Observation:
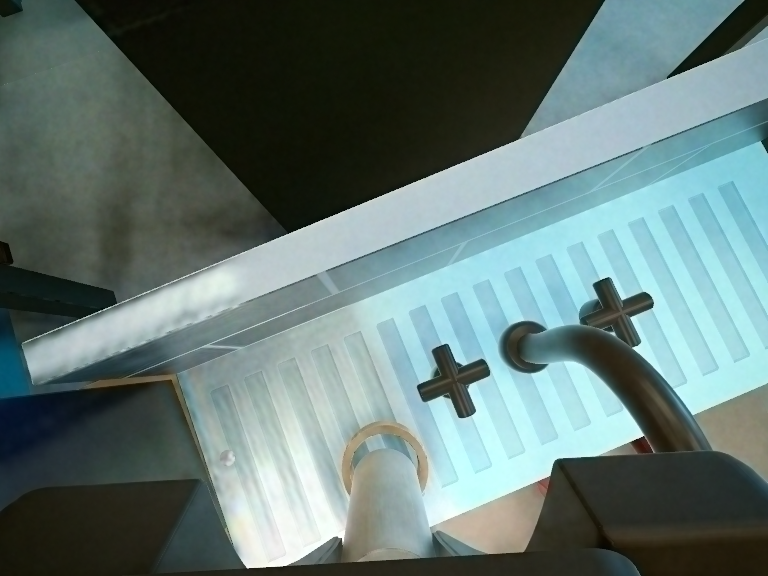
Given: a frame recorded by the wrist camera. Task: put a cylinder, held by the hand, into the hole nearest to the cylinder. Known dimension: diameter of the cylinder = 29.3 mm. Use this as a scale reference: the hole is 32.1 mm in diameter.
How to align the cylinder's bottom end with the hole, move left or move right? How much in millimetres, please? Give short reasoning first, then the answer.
Leading end at [385, 480], hole at [385, 469]
Gap along the axis ≈ 5.2 mm
Pushed straight in, it lands at [385, 477]
Its miss has a component of 0.1 px right
Scale that way ≈ 2.16 px/mm
Offset = 0.1 / 2.16 = 0.0 mm
So: 0.0 mm
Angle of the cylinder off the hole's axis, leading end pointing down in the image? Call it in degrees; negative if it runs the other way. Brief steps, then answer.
Leading end at [385, 480]
50 mm back along its center line: [387, 534]
If it were straight, that would be at [385, 519]
The difference has a component of 15.8 px down in the image
At about 3.09 px/mm, that's 15.8 / 3.09 = 5.1 mm
Its back end leans asin(5.1 / 50) = 6° that way, so its leading end points up in the image
So: -6
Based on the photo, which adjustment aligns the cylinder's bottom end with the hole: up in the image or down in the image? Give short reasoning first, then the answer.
Leading end at [385, 480], hole at [385, 469]
Gap along the axis ≈ 5.2 mm
Pushed straight in, it lands at [385, 477]
Its miss has a component of 8.1 px down in the image
Scale that way ≈ 2.26 px/mm
Offset = 8.1 / 2.26 = 3.6 mm
So: up
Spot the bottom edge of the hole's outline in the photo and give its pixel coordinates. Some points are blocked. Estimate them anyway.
[385, 507]
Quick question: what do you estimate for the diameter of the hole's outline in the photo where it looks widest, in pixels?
73
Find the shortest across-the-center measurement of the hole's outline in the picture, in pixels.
69
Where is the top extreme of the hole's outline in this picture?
[385, 433]
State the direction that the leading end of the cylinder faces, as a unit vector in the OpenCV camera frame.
[-0.01, 0.05, 1.00]
